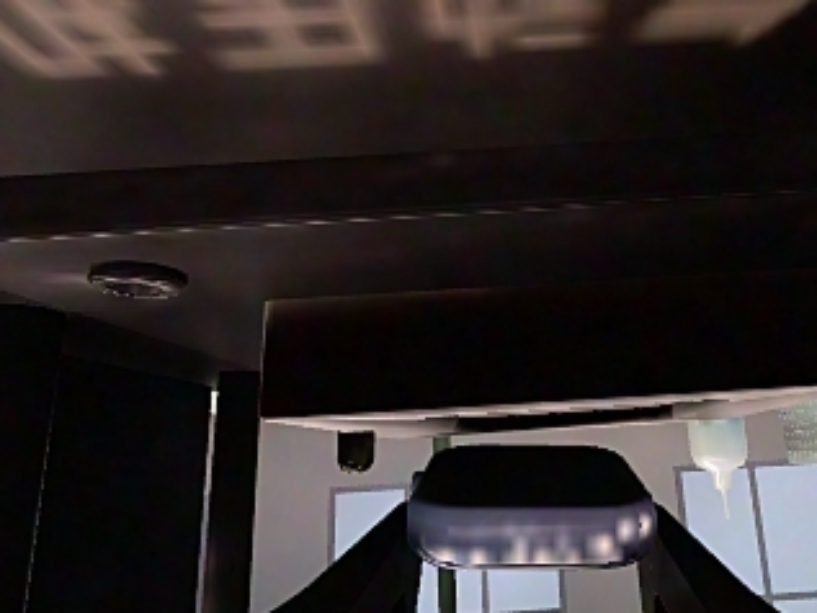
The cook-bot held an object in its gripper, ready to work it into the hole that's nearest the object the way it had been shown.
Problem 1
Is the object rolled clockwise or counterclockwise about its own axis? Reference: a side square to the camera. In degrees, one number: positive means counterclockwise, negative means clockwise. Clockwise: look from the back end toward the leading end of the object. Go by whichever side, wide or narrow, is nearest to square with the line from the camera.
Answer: -2

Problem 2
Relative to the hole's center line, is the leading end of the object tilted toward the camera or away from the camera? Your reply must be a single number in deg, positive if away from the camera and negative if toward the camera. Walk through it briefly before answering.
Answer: If it were straight, the object would be seen about 91° from end-on
It's seen about 104° from end-on
Its back end leans 104 - 91 = 13° away from the camera, so its leading end points toward the camera
Final answer: -13

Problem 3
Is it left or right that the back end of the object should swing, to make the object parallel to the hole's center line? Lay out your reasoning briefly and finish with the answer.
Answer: Leading end at (530, 469)
10 mm back along its center line: (529, 526)
If it were straight, that would be at (533, 529)
The difference has a component of 4.4 px left
At about 5.72 px/mm, that's 4.4 / 5.72 = 0.8 mm
Its back end leans asin(0.8 / 10) = 5° that way, so its leading end points right
Final answer: right
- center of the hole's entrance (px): (569, 419)
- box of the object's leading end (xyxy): [398, 442, 667, 508]
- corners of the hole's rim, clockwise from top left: (405, 418), (744, 397), (674, 419), (457, 433)
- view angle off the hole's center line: 87°
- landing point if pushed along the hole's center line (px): (527, 422)
